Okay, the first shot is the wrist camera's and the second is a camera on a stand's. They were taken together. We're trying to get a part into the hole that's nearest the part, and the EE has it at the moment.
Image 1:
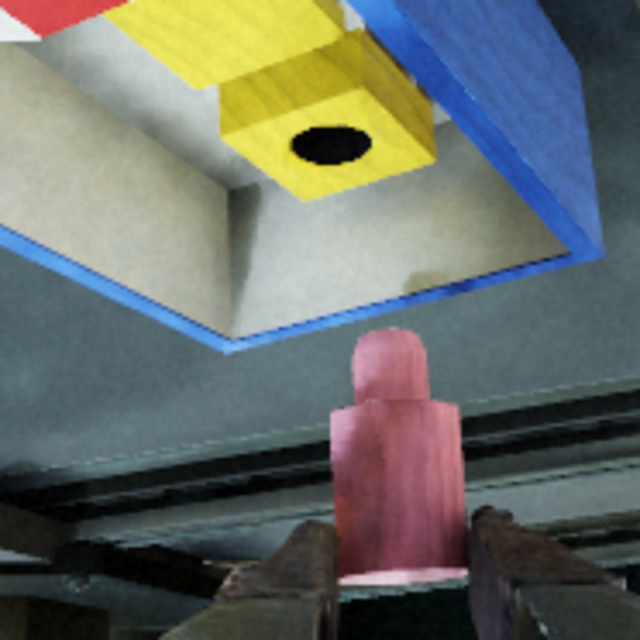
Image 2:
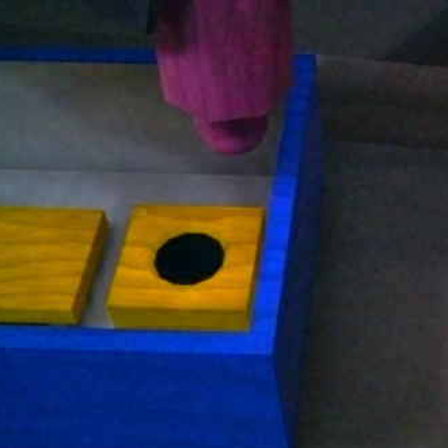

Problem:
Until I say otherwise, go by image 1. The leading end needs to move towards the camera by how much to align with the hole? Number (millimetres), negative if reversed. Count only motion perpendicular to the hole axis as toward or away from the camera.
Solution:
9

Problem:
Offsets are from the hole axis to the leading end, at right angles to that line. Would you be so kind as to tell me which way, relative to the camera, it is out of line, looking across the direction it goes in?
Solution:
Away from the camera

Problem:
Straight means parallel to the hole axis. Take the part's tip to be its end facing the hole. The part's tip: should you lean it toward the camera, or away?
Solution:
away

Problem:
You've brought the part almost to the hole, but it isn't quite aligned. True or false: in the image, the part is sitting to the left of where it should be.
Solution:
False

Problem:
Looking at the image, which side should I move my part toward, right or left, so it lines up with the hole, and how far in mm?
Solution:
Left, 6 mm
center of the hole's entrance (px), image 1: (331, 150)
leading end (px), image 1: (387, 336)
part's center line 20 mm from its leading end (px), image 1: (397, 479)
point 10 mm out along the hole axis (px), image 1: (335, 216)
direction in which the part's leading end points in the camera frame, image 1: [-0.07, -0.97, 0.25]
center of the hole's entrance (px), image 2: (188, 254)
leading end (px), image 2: (234, 137)
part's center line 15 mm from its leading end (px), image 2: (224, 54)
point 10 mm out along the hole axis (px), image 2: (177, 211)
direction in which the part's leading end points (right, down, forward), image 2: [-0.06, 0.61, 0.79]
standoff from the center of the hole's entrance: 24 mm
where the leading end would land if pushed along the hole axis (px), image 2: (253, 248)
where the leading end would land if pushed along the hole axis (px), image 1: (376, 178)
